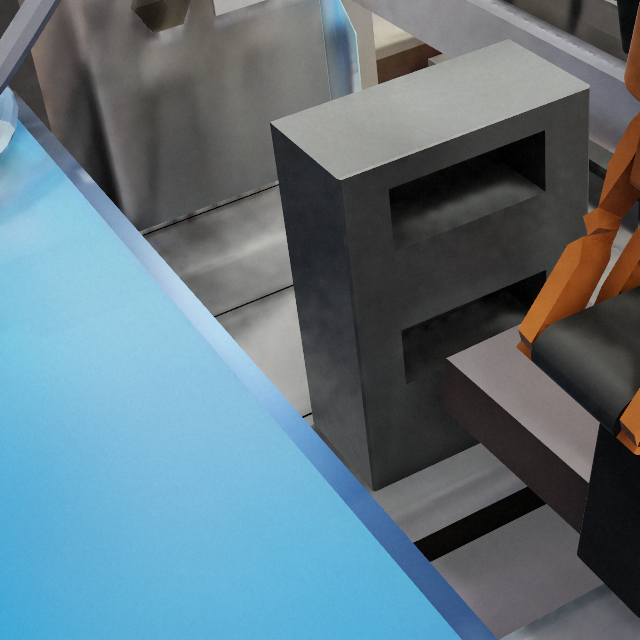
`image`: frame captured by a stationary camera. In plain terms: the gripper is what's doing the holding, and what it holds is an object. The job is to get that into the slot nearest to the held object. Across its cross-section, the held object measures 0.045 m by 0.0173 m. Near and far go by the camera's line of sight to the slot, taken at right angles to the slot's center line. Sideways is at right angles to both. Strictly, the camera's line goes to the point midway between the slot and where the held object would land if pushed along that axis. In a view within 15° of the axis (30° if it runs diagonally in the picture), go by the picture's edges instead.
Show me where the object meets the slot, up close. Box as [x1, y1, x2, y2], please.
[330, 190, 630, 490]
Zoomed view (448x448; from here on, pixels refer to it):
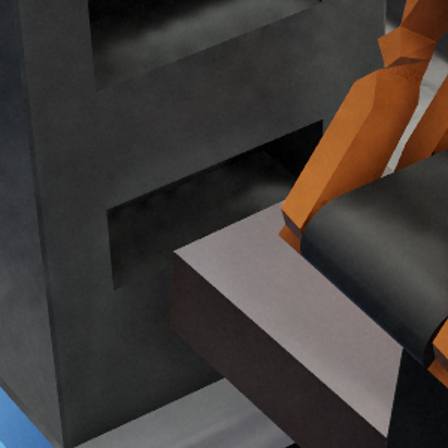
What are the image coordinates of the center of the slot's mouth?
[218, 204]
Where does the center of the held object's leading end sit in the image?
[274, 241]
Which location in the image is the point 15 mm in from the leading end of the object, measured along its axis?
[330, 288]
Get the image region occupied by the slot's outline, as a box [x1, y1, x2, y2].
[106, 119, 323, 290]
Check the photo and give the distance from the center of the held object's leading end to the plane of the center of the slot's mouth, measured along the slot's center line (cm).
1.48
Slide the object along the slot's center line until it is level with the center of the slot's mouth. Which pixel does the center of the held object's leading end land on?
[227, 200]
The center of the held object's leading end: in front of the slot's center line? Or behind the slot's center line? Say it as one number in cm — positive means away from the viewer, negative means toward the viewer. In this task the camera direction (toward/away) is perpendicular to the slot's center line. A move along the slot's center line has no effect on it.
+0.10
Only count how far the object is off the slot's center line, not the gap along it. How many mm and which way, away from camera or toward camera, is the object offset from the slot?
1.0 mm away from the camera.
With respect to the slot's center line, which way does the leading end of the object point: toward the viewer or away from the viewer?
toward
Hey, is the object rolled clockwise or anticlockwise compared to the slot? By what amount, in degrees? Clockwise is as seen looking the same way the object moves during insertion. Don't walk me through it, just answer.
3° clockwise
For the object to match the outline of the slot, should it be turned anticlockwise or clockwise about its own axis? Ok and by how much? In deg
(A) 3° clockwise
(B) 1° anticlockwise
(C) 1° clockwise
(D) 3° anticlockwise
D
